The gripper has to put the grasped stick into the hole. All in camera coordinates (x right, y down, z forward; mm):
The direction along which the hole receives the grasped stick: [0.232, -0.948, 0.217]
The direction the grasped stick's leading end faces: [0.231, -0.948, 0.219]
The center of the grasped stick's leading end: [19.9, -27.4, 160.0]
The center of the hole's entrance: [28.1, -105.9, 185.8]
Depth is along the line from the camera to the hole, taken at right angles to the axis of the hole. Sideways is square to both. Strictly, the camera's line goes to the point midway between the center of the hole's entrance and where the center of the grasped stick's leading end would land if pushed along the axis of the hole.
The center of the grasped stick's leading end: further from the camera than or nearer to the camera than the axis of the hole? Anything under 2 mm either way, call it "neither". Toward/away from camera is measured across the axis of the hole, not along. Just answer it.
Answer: nearer
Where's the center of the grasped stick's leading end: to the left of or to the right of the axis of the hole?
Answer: right
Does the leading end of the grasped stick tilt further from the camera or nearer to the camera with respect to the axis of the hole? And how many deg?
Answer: 0°
